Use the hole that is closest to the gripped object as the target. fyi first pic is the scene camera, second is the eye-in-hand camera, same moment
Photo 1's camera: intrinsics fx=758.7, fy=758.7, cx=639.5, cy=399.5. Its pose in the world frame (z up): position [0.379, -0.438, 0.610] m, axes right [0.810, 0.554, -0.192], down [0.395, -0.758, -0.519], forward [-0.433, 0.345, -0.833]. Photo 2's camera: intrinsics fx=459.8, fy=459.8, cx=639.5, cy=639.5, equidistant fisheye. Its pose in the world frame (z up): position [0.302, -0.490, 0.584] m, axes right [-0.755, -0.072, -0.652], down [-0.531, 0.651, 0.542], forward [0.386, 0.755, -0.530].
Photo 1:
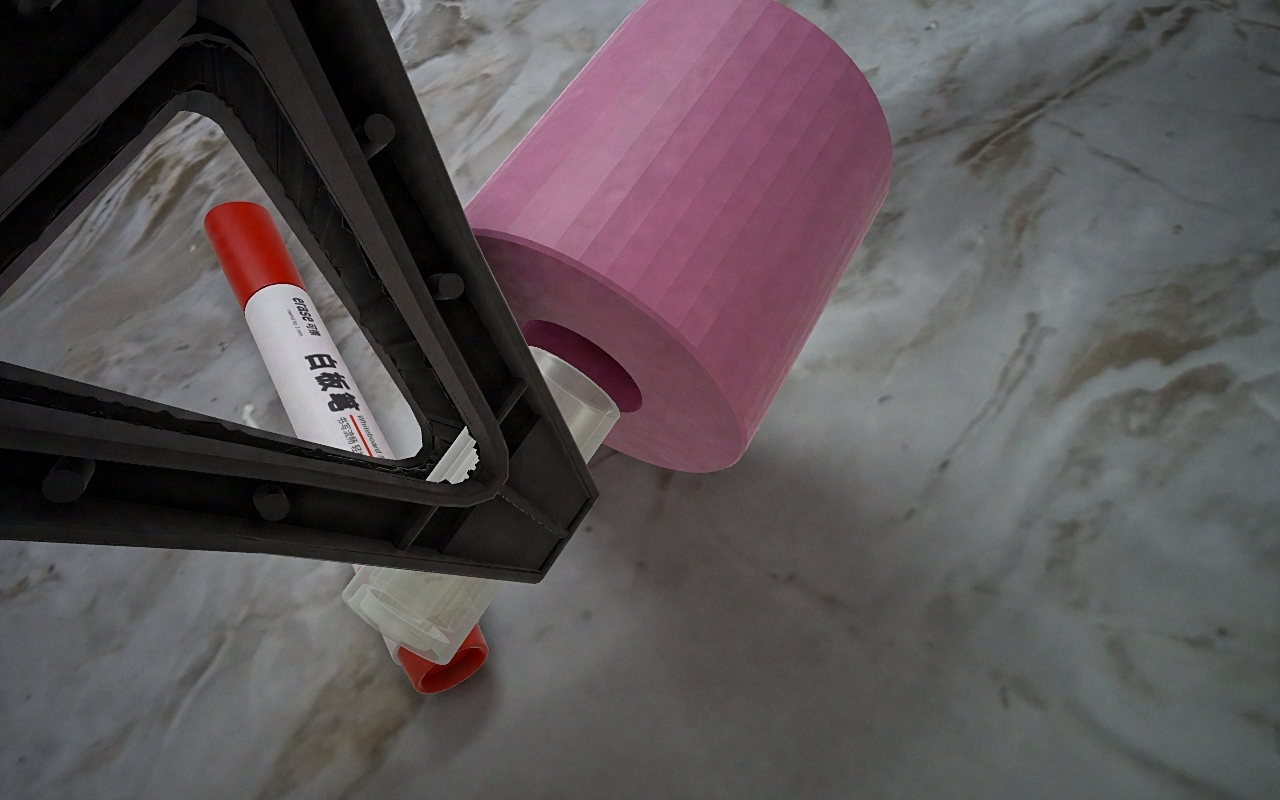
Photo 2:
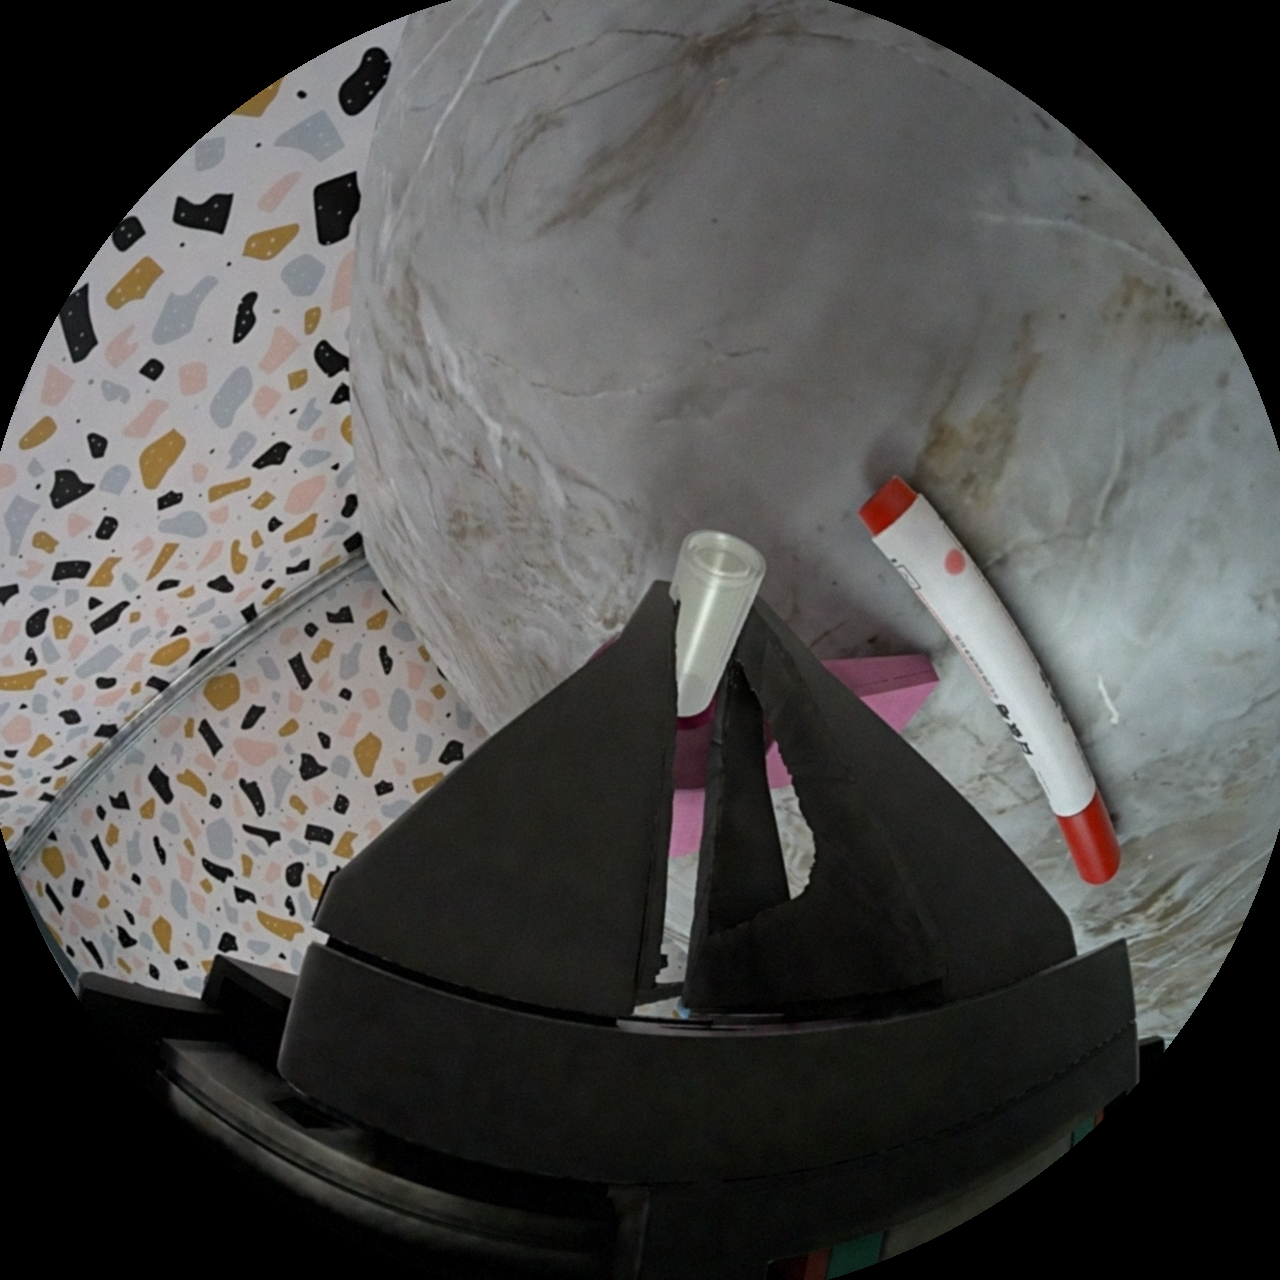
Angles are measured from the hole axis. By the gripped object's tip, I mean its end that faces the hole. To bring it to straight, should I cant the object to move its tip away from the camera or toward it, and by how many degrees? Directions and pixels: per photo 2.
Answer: Tip away from the camera, 2°
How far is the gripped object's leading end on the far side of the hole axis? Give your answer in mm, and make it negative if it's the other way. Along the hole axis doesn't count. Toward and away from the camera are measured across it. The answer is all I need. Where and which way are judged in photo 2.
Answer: 0.0
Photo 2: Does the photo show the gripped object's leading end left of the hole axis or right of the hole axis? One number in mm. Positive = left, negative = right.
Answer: 0.4
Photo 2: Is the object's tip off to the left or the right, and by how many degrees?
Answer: The left, 7°
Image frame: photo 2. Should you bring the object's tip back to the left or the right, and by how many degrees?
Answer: The right, 7°
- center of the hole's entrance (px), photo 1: [580, 368]
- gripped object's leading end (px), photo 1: [572, 382]
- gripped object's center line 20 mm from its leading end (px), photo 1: [478, 511]
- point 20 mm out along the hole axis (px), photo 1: [492, 495]
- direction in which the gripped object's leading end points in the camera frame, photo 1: [0.55, -0.80, 0.25]
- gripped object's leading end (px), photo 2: [678, 688]
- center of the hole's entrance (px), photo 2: [679, 695]
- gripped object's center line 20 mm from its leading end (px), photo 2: [700, 623]
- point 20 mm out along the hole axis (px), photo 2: [688, 632]
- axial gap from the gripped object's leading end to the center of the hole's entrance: 2.3 mm
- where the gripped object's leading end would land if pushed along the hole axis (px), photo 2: [677, 694]
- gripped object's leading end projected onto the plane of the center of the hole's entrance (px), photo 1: [581, 368]
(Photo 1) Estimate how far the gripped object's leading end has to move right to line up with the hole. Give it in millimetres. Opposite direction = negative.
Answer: -0.2
